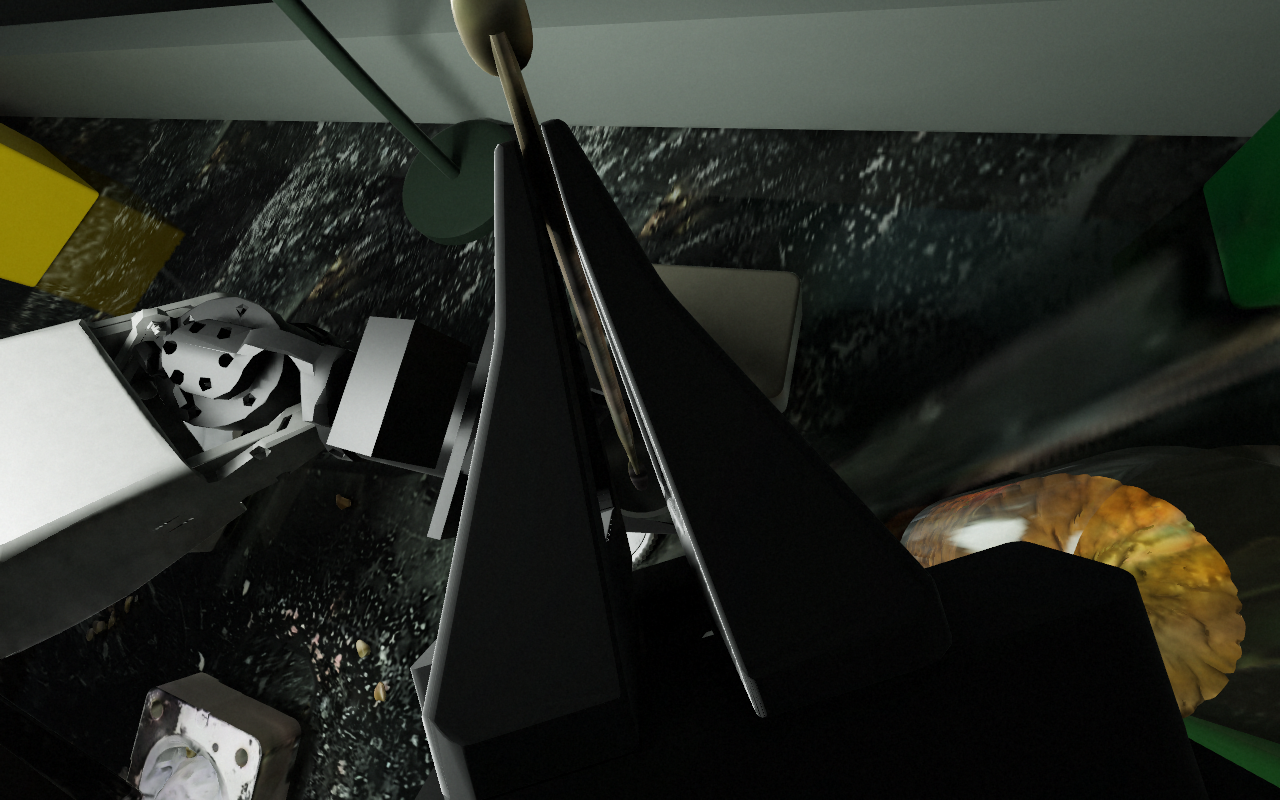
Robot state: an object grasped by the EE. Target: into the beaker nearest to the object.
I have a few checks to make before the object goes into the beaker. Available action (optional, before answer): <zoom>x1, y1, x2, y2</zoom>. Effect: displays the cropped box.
<zoom>530, 310, 820, 600</zoom>
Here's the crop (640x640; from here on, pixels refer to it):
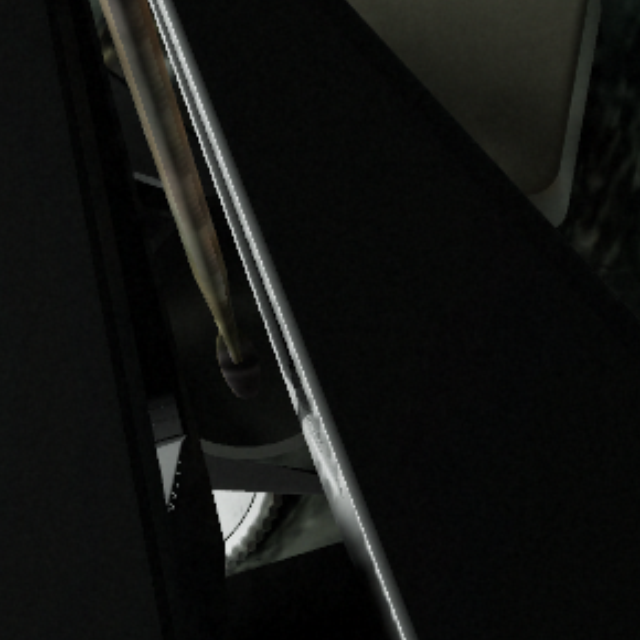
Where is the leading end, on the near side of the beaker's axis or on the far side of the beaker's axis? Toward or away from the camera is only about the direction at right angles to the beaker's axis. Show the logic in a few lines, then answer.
Leading end at [250, 399], beaker at [245, 320]
Gap along the axis ≈ 0.5 mm
Pushed straight in, it lands at [251, 399]
Its miss has a component of 32.6 px to the near side
Scale that way ≈ 5.7 px/mm
Offset = 32.6 / 5.7 = 5.7 mm
Answer: near side
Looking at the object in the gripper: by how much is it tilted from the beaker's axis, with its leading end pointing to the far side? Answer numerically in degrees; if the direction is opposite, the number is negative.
+1
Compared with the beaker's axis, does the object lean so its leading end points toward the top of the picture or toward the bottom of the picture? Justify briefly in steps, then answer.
Leading end at [250, 399]
50 mm back along its center line: [202, 249]
If it were straight, that would be at [139, 369]
The difference has a component of 135.2 px toward the top of the picture
At about 7.81 px/mm, that's 135.2 / 7.81 = 17.3 mm
Its tail end leans asin(17.3 / 50) = 20° that way, so its leading end points toward the bottom of the picture
Answer: down
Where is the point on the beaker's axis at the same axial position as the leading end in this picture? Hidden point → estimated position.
[245, 319]
